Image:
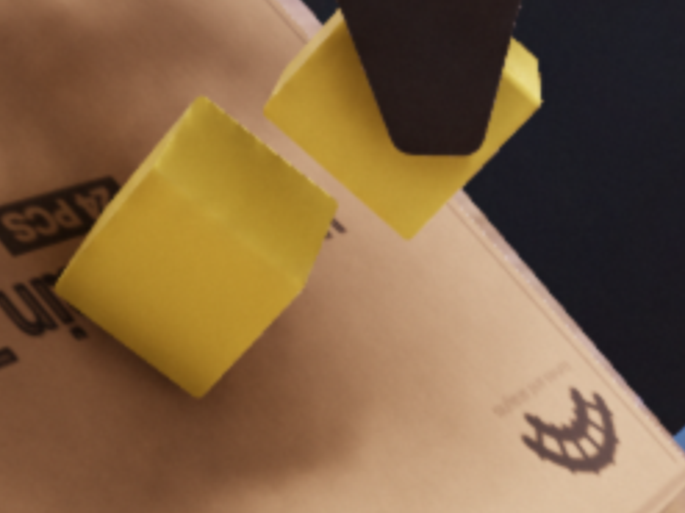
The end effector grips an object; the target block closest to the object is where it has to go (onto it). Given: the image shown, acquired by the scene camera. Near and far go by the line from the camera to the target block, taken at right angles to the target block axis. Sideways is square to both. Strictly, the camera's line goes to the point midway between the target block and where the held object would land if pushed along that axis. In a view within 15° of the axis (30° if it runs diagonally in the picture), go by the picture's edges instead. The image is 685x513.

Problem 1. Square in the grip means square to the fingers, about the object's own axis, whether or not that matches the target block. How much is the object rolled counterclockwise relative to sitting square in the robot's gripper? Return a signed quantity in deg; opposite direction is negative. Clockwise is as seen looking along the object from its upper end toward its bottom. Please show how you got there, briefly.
Across its bottom, its midline runs from (270, 91) to (412, 217)
Square in the fingers, that would run from (270, 92) to (412, 216)
So it's rolled about 2° clockwise
Final answer: -2

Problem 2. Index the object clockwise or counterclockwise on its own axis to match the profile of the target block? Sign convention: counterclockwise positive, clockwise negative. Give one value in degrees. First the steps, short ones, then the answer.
Across its bottom, its midline runs from (270, 91) to (412, 217)
Matched to the target block, that would run from (270, 92) to (412, 216)
So it's rolled about 2° clockwise
Final answer: 2

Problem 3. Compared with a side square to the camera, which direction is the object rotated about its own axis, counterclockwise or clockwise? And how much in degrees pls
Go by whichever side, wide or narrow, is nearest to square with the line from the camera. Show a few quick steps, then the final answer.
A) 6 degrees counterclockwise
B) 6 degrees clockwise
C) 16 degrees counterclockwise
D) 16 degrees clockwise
Across its bottom, its midline runs from (270, 91) to (412, 217)
Square to the camera, that would run from (272, 90) to (411, 220)
So it's rolled about 6° counterclockwise
Final answer: A

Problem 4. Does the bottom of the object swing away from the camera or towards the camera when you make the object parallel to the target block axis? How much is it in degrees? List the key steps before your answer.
If it were straight, the object would be seen about 64° from end-on
It's seen about 76° from end-on
Its upper end leans 76 - 64 = 12° away from the camera, so its bottom points towards the camera
Final answer: Away, 12 degrees
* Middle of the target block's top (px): (252, 185)
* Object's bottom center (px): (342, 155)
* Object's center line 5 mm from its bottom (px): (367, 128)
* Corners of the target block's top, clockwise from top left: (201, 89), (343, 202), (306, 288), (151, 167)
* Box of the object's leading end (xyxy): [258, 72, 416, 245]
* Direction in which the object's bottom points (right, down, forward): [-0.66, 0.69, 0.30]
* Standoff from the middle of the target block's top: 11.7 mm
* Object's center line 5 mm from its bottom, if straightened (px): (364, 130)
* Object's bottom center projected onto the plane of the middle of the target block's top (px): (290, 212)
